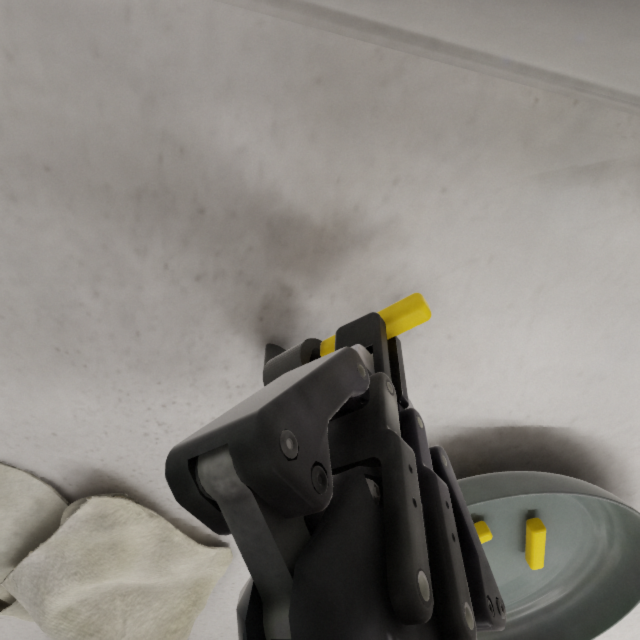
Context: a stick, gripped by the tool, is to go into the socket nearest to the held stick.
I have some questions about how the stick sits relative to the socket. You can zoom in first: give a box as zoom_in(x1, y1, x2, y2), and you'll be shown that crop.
zoom_in(270, 310, 380, 420)
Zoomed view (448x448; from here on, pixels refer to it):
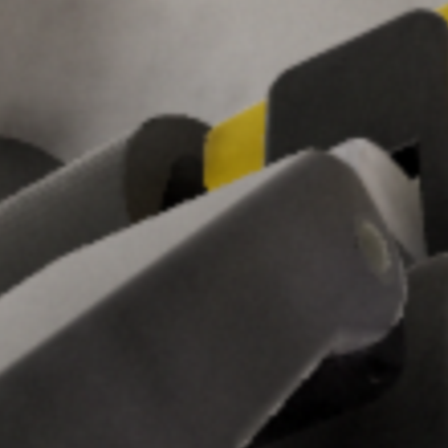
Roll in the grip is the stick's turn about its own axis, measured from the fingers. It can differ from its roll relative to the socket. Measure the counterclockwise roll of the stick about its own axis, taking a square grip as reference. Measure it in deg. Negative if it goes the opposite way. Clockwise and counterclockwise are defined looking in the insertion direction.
-3
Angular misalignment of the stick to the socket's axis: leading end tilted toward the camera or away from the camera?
Toward
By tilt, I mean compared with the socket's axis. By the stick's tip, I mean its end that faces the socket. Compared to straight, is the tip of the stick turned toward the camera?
Yes
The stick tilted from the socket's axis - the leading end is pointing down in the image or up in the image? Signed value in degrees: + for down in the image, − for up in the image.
0
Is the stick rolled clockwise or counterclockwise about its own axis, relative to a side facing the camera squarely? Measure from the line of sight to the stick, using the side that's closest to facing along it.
Counterclockwise
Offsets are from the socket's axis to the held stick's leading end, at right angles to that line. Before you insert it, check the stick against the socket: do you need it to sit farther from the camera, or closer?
Closer
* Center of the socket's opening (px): (206, 218)
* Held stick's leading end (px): (221, 185)
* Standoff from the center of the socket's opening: 2.0 mm
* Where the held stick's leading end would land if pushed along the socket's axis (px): (208, 192)
